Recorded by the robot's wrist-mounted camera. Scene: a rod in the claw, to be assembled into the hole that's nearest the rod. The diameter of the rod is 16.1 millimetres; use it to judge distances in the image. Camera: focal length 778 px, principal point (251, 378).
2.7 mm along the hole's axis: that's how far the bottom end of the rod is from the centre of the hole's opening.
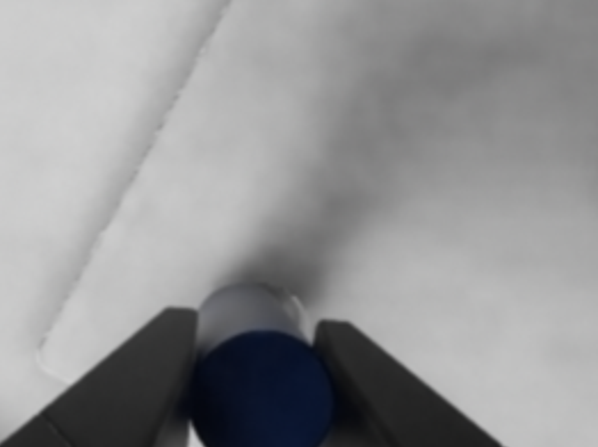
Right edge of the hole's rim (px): (309, 332)
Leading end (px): (240, 330)
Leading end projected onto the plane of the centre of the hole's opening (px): (240, 328)
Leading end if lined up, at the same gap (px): (261, 335)
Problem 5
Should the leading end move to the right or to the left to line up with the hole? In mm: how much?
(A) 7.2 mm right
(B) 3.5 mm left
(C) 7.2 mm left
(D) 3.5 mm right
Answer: D
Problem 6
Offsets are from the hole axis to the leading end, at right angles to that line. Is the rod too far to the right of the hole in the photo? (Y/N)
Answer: N
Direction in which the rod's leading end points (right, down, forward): [-0.06, -0.22, 0.97]
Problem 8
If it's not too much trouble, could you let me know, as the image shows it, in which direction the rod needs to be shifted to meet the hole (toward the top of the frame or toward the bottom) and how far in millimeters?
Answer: Toward the bottom of the frame, 0.8 mm
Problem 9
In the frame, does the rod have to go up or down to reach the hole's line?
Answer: It has to go down in the frame.
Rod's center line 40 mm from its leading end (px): (257, 384)
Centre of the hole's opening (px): (260, 332)
